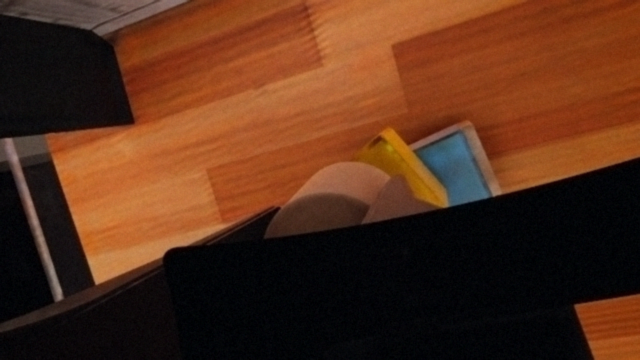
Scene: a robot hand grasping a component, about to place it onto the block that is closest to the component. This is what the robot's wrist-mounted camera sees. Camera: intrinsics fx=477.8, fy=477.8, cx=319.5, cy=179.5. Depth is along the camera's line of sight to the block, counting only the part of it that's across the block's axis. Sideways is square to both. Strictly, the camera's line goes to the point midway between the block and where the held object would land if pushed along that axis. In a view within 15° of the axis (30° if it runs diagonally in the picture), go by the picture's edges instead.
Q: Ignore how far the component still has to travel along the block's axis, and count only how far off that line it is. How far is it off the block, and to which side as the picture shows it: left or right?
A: 4 mm to the left
